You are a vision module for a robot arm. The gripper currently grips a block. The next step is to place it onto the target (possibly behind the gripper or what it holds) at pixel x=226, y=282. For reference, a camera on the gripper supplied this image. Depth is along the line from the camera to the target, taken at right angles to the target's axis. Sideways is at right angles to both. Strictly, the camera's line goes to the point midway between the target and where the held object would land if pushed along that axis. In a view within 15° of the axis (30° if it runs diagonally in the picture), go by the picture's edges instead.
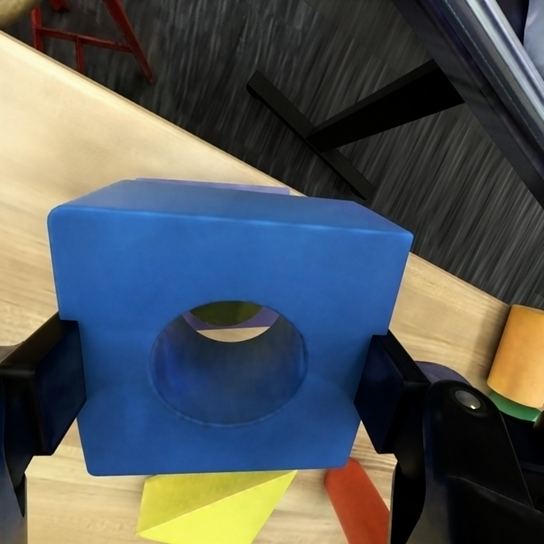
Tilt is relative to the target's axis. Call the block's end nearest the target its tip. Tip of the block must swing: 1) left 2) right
1

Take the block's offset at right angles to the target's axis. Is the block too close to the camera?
No.

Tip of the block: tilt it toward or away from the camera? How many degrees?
Away, 6°

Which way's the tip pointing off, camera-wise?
Toward the camera.

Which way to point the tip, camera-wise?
Away from the camera.
